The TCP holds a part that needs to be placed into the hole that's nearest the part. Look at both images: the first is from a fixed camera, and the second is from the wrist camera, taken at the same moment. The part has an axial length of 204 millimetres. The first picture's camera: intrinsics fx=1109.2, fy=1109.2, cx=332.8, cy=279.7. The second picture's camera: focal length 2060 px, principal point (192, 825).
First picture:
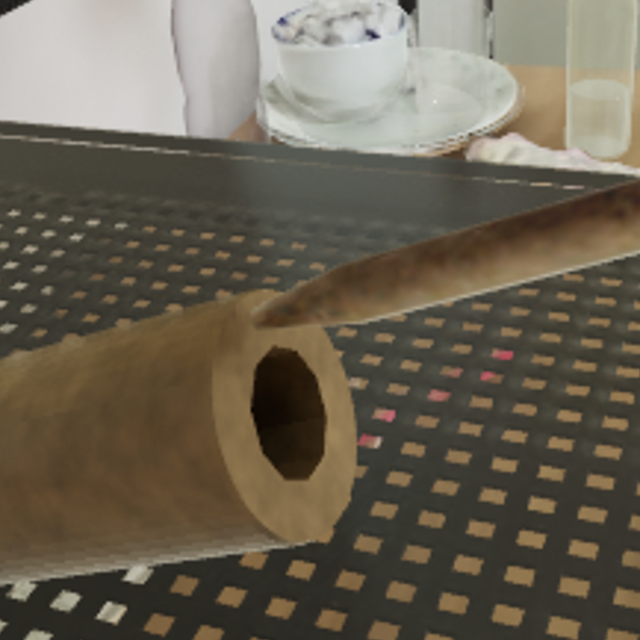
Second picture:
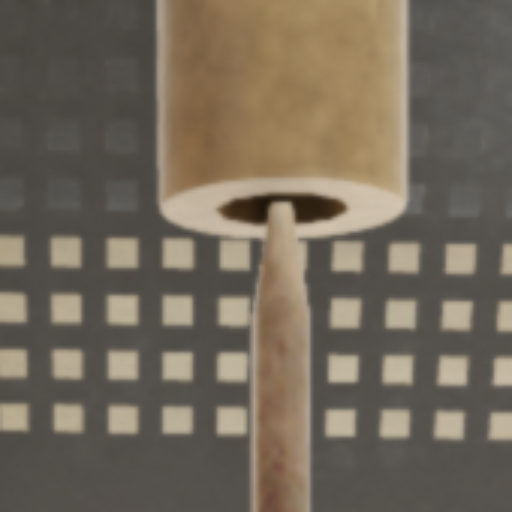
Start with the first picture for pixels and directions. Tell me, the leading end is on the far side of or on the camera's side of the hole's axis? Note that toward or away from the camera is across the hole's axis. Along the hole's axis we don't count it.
Camera's side
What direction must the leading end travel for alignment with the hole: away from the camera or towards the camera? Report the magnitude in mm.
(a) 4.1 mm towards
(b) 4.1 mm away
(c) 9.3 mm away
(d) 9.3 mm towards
b
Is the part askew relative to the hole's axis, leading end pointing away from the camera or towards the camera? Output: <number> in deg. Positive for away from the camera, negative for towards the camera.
1
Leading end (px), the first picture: (256, 319)
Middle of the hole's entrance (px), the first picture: (290, 412)
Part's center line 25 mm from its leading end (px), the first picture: (595, 230)
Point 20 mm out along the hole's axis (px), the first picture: (543, 361)
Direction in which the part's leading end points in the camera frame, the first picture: [-0.84, 0.23, 0.50]
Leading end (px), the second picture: (281, 204)
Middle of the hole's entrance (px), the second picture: (282, 209)
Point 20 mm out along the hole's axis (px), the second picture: (283, 471)
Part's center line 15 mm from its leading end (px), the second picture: (279, 411)
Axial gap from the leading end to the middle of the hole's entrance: 1.7 mm
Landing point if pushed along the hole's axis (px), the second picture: (281, 181)
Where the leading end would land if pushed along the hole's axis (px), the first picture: (238, 324)
